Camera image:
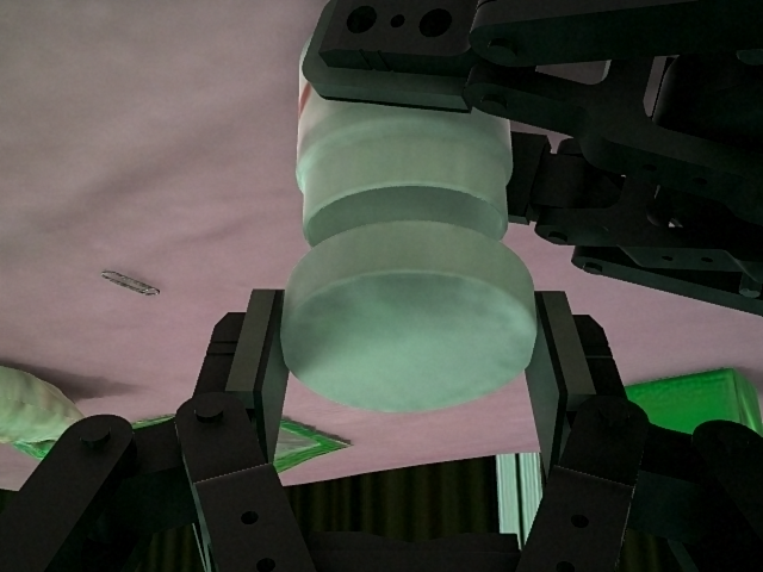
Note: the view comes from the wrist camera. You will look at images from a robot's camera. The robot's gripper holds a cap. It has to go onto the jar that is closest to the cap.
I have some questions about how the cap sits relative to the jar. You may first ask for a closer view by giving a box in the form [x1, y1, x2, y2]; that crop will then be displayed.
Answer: [160, 60, 590, 490]
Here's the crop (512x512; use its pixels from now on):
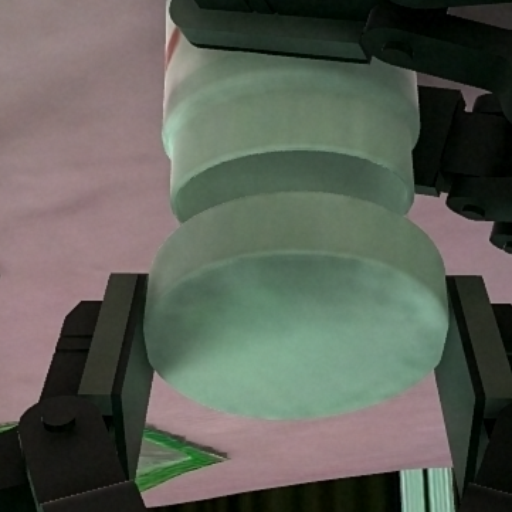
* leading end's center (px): [296, 285]
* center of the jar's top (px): [293, 206]
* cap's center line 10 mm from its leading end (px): [297, 330]
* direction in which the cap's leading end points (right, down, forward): [0.00, -0.80, 0.60]
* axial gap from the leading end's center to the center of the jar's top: 15 mm
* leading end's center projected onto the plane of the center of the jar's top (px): [294, 212]
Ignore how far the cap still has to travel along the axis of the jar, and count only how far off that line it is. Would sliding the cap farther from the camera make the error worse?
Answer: Yes
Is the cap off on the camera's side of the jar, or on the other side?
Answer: the other side
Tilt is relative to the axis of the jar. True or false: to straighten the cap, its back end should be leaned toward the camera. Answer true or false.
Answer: false
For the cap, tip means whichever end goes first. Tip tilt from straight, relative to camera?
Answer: 15° away from the camera.
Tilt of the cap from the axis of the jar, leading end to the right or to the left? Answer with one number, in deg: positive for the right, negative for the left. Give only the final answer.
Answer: 0
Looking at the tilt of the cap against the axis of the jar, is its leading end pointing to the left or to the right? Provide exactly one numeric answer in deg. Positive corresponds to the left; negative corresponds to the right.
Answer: 0
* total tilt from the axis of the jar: 15°
